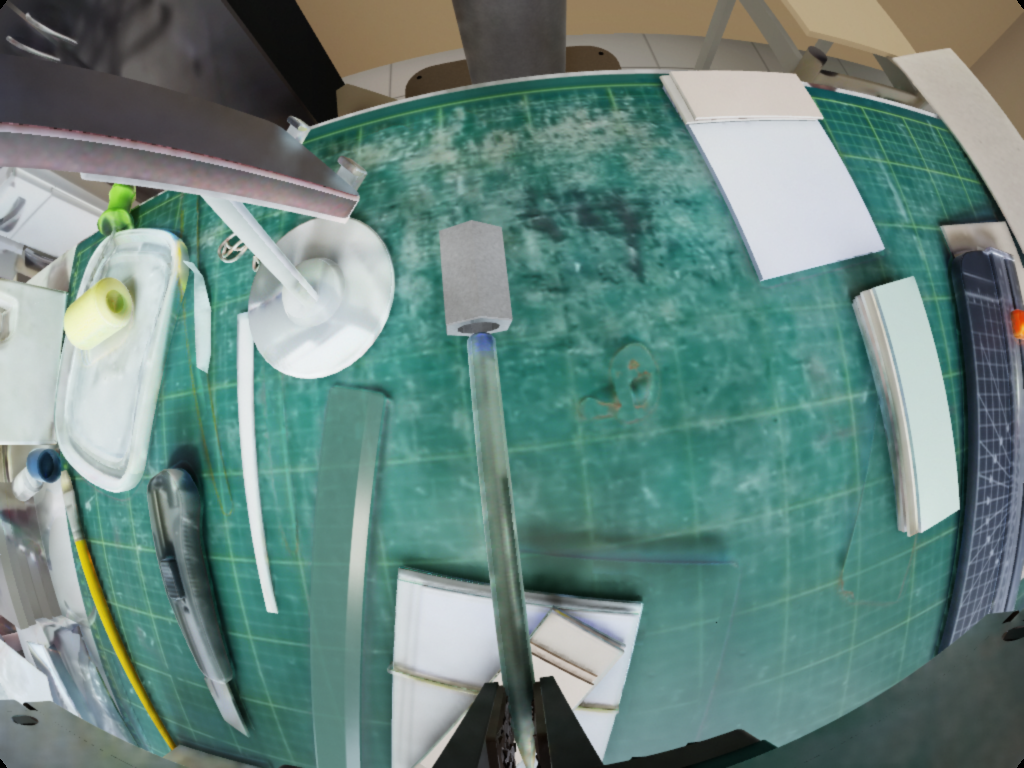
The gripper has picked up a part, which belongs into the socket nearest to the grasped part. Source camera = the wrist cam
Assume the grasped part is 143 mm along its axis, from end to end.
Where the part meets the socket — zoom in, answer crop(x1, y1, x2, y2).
crop(370, 290, 550, 470)
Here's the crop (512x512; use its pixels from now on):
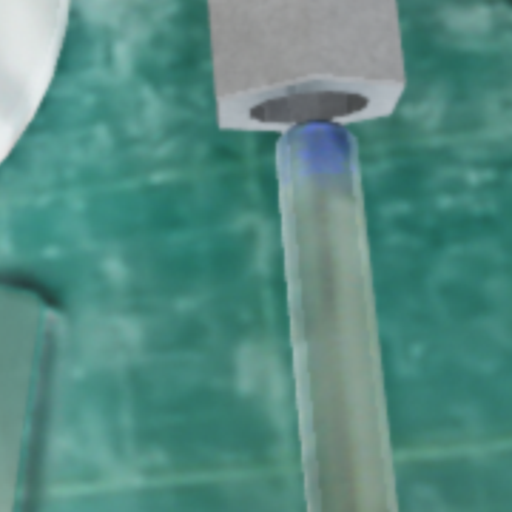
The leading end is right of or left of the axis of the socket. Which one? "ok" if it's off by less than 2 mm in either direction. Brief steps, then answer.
Leading end at (315,134), socket at (308,108)
Gap along the axis ≈ 5.8 mm
Pushed straight in, it lands at (310,86)
Its miss has a component of 3.7 px right
Scale that way ≈ 8.26 px/mm
Offset = 3.7 / 8.26 = 0.4 mm
=> ok
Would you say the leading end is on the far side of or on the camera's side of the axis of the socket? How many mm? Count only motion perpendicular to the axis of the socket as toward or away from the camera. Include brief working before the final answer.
Leading end at (315,134), socket at (308,108)
Gap along the axis ≈ 5.8 mm
Pushed straight in, it lands at (310,86)
Its miss has a component of 21.1 px towards the camera
Scale that way ≈ 2.12 px/mm
Offset = 21.1 / 2.12 = 10.0 mm
=> Camera's side, 10.0 mm
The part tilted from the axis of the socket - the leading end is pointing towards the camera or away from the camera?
Away
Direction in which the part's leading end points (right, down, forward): [-0.11, -0.93, 0.35]
